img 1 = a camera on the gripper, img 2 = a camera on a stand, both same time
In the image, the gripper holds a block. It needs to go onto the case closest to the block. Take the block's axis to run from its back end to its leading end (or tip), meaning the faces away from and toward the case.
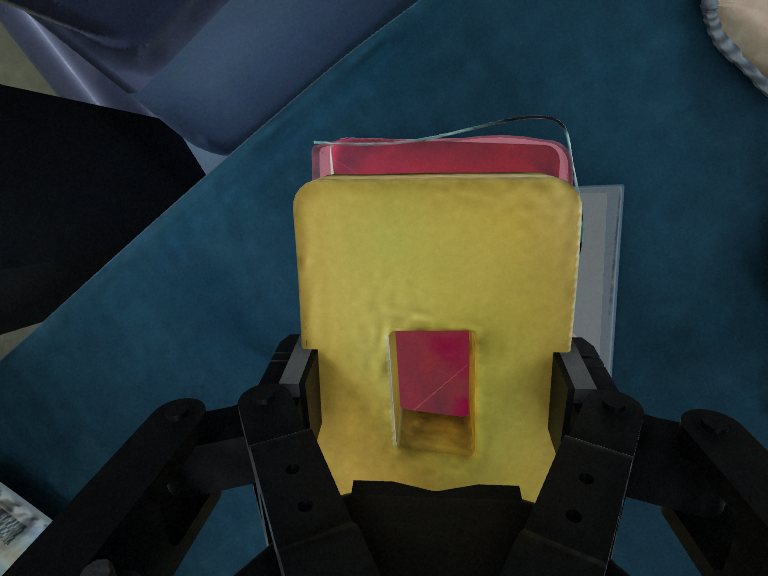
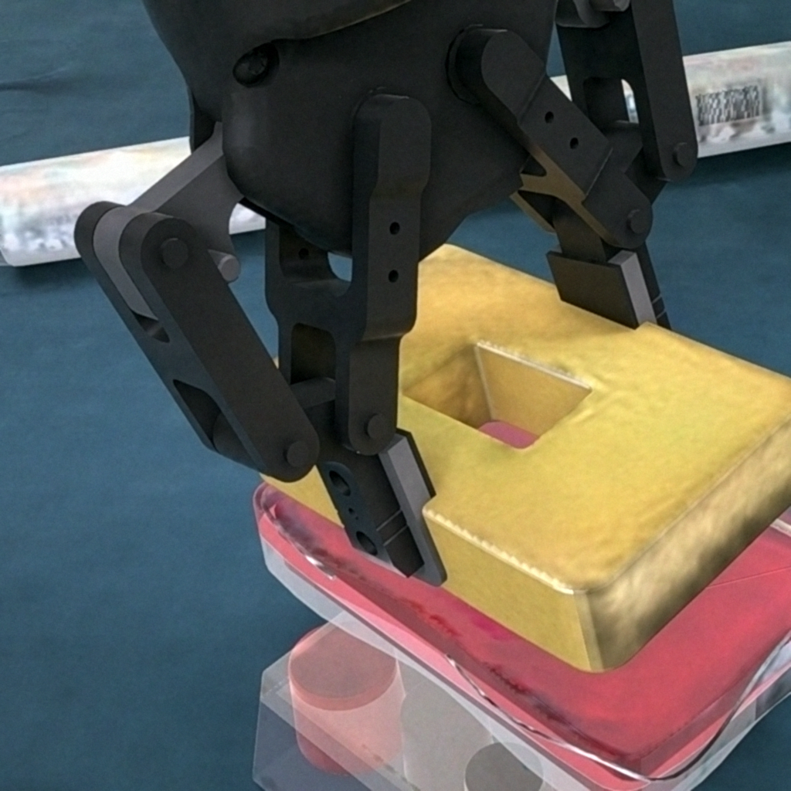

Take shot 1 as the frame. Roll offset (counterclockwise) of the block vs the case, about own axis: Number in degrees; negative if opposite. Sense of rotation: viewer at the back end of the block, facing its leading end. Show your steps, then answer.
Across its leading end, its midline runs from (320, 354) to (548, 357)
Matched to the case, that would run from (320, 355) to (548, 357)
So it's rolled about 0°
So: 0

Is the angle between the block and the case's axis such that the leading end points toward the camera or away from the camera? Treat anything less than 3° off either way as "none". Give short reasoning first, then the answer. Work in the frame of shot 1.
If it were straight, the block would be seen about 19° from end-on
It's seen about 23° from end-on
Its back end leans 23 - 19 = 4° away from the camera, so its leading end points toward the camera
So: Toward

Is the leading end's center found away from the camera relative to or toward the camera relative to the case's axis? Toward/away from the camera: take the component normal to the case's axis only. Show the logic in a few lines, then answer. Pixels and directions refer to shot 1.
Shot 1: leading end at (432, 356), case at (435, 330)
Shot 2: leading end at (519, 474), case at (539, 519)
Let g be the gap along the axis, d the offset away from shot 1's camera, and s the offset to the right in shot 1
s ≈ 1.3 mm
In shot 1 it looks 7.9 mm out along the axis: 0.28 g + 0.96 d - 0.01 s = 7.9
In shot 2 it looks 10.4 mm out along the axis: 0.73 g + 0.59 d - 0.33 s = 10.4
Solving: g = 10.7 mm, d = 5.1 mm
So: Away

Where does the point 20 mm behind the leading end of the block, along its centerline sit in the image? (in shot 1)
(432, 384)

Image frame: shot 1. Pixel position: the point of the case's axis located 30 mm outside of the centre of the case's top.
(426, 359)

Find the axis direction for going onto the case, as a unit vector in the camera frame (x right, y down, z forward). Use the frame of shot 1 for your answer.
[0.18, -0.19, 0.97]

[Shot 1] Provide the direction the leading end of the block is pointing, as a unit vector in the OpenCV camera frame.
[0.08, -0.27, 0.96]

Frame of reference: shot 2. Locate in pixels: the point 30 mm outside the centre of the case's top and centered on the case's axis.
(533, 418)

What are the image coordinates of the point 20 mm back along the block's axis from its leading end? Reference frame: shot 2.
(503, 407)

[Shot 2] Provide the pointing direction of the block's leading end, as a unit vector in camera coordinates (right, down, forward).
[0.23, 0.76, 0.61]

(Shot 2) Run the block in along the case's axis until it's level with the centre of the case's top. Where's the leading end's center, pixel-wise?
(522, 508)

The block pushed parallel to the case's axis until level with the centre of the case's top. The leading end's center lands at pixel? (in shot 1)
(435, 346)
